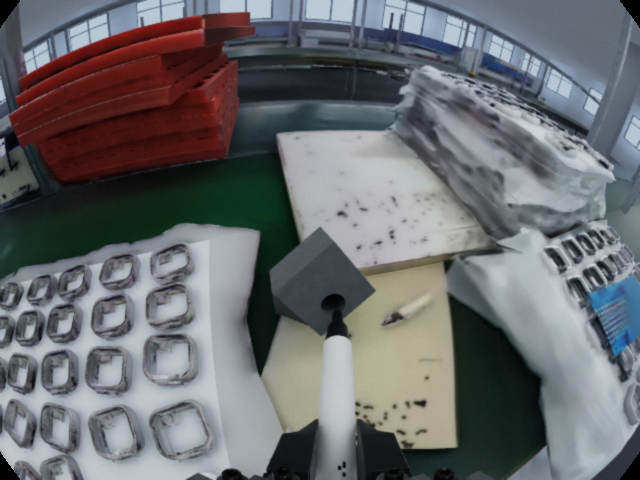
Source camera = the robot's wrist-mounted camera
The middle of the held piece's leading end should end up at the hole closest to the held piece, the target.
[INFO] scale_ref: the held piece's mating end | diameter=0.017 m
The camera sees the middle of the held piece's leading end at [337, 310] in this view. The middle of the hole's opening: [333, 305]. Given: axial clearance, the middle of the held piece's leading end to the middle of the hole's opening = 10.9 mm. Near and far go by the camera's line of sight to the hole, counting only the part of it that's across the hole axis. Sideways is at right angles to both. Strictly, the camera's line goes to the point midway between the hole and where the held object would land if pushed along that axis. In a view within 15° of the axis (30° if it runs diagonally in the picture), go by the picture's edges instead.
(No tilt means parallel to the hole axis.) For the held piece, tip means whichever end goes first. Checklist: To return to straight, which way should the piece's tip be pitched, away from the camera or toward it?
The tip should be pitched 2° away from the camera.
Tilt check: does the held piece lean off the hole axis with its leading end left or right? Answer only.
Right
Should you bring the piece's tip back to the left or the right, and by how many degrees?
The left, 18°
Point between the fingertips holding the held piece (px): [336, 423]
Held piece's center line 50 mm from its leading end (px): [337, 367]
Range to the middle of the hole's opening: 19.7 cm
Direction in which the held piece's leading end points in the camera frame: [0.05, -0.43, 0.90]
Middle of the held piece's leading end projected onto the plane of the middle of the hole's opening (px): [333, 302]
